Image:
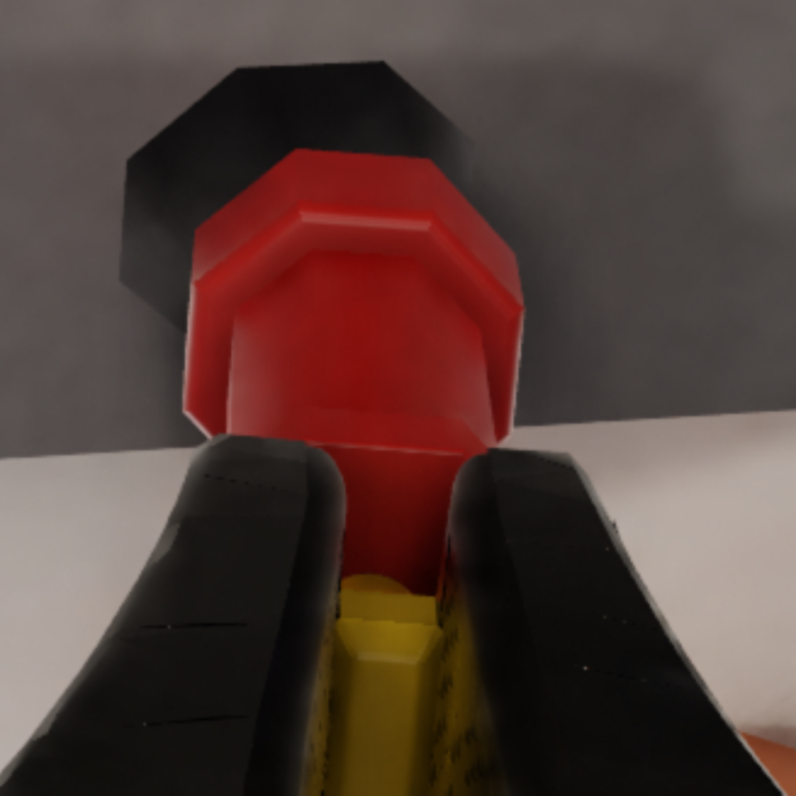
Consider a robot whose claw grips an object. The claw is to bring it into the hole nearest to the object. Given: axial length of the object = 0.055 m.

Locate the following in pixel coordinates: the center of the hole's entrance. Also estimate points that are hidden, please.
(297, 212)
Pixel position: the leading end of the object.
(349, 297)
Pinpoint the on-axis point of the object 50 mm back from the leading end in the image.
(373, 727)
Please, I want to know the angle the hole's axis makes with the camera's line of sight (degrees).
38 degrees
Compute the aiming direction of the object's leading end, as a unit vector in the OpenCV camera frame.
[0.03, -0.22, 0.97]
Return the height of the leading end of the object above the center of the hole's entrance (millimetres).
6.0 mm
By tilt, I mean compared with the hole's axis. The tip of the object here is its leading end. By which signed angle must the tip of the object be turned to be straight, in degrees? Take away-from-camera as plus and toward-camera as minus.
-17°
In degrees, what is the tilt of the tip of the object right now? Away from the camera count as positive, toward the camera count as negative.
+17°
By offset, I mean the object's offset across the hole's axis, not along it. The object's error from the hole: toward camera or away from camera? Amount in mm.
Away from camera, 2.6 mm.
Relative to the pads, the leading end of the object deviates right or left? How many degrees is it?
left, 1 degree
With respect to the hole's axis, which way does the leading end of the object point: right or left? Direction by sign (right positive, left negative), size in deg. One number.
6
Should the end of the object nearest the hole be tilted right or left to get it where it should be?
left
